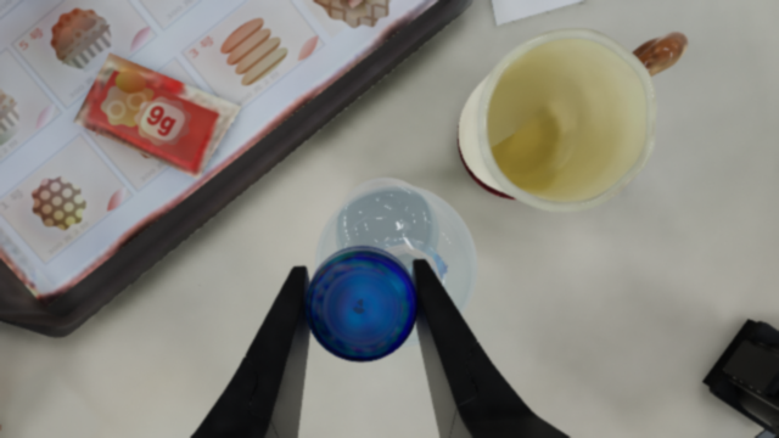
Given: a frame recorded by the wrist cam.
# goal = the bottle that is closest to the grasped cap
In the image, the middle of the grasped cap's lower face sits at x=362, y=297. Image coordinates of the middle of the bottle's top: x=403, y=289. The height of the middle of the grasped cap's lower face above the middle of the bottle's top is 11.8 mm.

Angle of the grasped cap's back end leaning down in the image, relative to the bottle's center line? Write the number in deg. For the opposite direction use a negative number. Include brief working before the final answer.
Leading end at x=362, y=297
10 mm back along its center line: x=361, y=303
If it were straight, that would be at x=361, y=306
The difference has a component of 2.2 px up in the image
At about 3.38 px/mm, that's 2.2 / 3.38 = 0.7 mm
Its back end leans asin(0.7 / 10) = 4° that way, so its leading end points down in the image
Answer: -4
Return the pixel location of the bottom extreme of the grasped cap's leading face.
x=362, y=348
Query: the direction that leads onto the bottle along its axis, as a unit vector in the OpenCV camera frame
[-0.04, -0.11, 0.99]
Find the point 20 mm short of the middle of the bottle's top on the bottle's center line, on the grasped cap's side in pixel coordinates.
x=407, y=305
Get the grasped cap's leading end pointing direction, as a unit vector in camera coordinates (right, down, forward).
[-0.05, -0.04, 1.00]
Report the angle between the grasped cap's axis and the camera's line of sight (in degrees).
11 degrees
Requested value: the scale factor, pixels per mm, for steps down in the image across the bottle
2.9
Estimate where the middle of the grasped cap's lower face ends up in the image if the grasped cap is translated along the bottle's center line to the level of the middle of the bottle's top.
x=362, y=287
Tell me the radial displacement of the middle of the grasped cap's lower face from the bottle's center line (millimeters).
13.5 mm
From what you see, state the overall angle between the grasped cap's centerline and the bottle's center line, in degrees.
4 degrees
